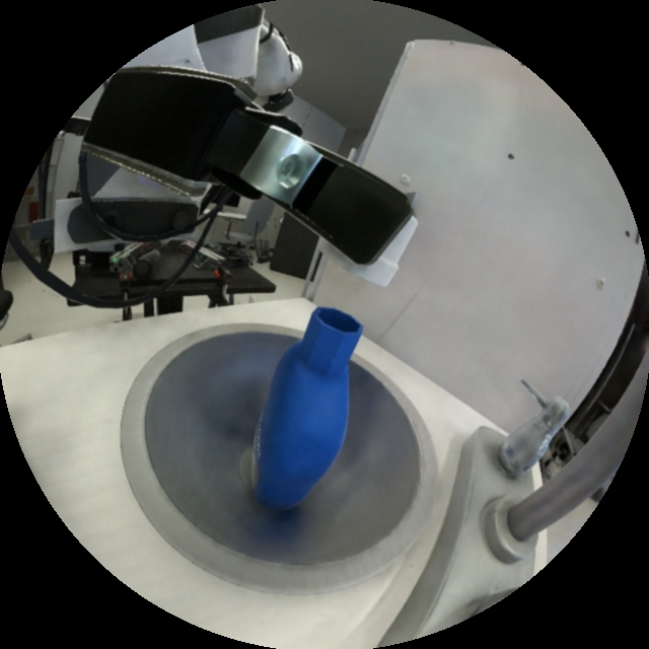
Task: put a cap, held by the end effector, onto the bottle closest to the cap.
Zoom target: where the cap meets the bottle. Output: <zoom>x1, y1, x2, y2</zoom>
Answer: <zoom>250, 200, 420, 370</zoom>
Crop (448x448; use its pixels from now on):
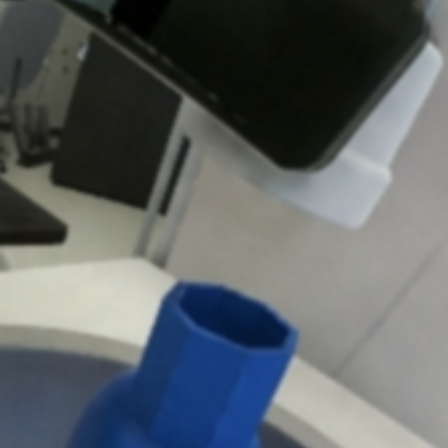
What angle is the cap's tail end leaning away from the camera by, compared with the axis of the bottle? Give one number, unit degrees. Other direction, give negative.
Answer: -3
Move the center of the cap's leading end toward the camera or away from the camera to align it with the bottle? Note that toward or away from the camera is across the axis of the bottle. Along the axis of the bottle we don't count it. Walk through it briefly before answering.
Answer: Bottom at [272, 171], bottle at [234, 315]
Gap along the axis ≈ 20.5 mm
Pushed straight on, it lands at [215, 314]
Its miss has a component of 6.7 px toward the camera
Scale that way ≈ 2.78 px/mm
Offset = 6.7 / 2.78 = 2.4 mm
Answer: away
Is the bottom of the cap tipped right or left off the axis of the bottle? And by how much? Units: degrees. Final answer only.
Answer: left, 9°
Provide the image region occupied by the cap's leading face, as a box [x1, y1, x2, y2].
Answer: [179, 121, 360, 230]
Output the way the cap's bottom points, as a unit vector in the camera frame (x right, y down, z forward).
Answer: [-0.45, 0.77, 0.45]
